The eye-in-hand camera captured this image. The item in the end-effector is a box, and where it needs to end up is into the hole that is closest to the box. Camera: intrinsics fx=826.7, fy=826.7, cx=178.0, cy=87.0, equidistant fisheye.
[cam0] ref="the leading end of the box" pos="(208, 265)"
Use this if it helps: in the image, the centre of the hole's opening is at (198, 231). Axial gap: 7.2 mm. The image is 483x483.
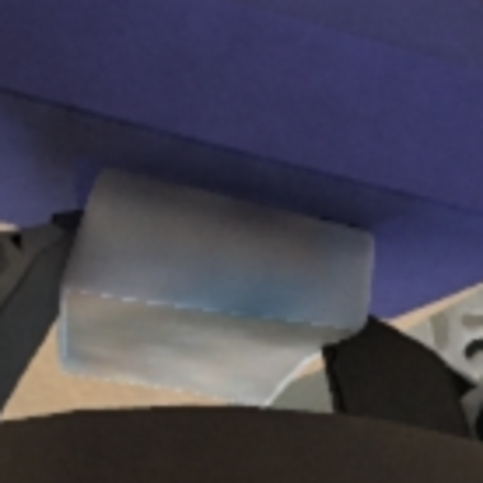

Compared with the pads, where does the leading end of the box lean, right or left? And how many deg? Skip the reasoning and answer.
0°

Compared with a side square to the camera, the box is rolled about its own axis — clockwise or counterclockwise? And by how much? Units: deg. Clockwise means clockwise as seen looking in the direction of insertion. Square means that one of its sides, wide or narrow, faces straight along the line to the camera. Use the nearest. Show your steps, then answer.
Across its leading end, its midline runs from (89, 233) to (325, 294)
Square to the camera, that would run from (89, 237) to (328, 290)
So it's rolled about 5° clockwise
=> 5° clockwise

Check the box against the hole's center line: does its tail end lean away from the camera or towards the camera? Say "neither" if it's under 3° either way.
Towards

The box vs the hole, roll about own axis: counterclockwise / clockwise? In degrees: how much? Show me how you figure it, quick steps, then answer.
Across its leading end, its midline runs from (89, 233) to (325, 294)
Matched to the hole, that would run from (89, 233) to (326, 294)
So it's rolled about 1° clockwise
=> 1° clockwise
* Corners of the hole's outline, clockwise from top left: (69, 150), (364, 226), (287, 286), (80, 232)
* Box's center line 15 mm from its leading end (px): (193, 331)
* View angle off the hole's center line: 76°
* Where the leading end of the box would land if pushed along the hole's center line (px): (216, 232)
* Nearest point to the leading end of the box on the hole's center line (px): (190, 263)
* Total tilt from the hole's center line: 14°
